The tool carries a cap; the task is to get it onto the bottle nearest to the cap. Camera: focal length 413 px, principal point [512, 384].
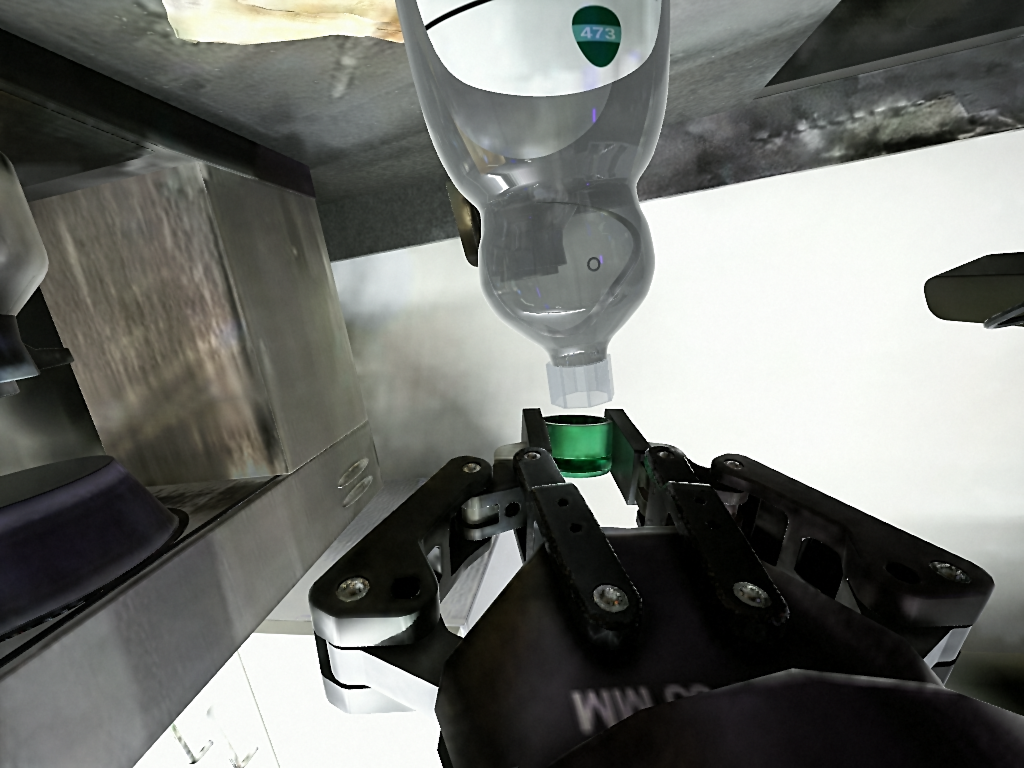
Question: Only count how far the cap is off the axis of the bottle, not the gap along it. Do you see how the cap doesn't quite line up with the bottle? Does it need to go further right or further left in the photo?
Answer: It needs to go further right.

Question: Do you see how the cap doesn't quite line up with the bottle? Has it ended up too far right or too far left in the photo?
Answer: It's ended up too far left.

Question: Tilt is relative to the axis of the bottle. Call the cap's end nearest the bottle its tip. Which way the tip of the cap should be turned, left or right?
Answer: It should be turned to the left.

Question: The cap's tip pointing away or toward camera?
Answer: away
